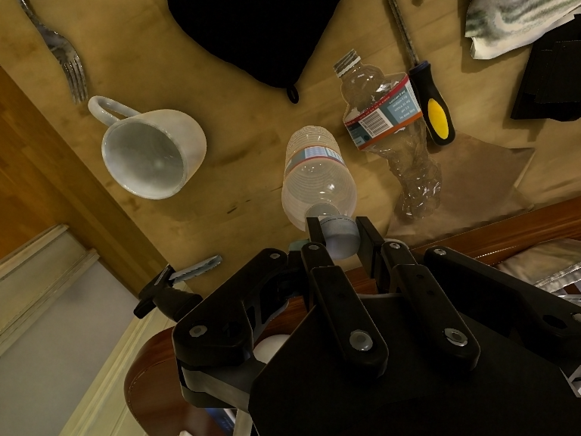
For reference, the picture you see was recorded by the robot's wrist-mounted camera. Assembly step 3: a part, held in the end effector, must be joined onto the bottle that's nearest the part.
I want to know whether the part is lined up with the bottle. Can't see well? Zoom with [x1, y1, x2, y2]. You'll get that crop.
[270, 150, 390, 270]
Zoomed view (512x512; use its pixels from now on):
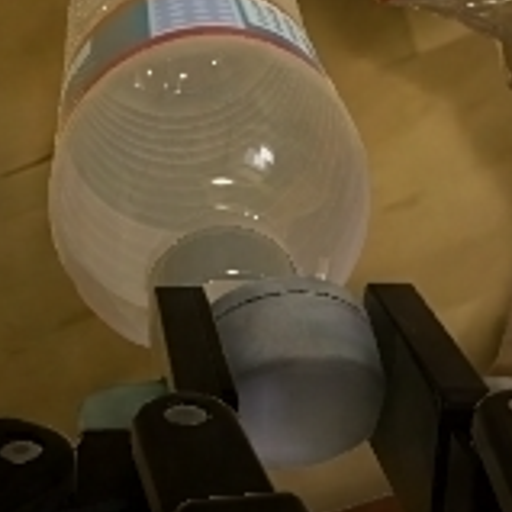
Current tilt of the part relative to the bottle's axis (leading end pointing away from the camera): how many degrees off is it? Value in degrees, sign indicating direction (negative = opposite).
-15
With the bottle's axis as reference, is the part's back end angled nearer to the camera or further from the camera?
Further
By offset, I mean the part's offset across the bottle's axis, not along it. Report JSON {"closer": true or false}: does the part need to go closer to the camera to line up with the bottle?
{"closer": false}
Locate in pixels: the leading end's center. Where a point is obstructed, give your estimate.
(277, 337)
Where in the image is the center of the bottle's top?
(230, 341)
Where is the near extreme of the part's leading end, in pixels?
(267, 274)
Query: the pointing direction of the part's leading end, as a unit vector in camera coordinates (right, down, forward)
[-0.05, -0.70, 0.71]
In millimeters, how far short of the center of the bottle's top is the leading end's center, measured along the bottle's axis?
13.1 mm
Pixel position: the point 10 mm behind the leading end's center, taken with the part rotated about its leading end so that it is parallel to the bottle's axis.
(286, 375)
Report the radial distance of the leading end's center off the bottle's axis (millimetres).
10.5 mm
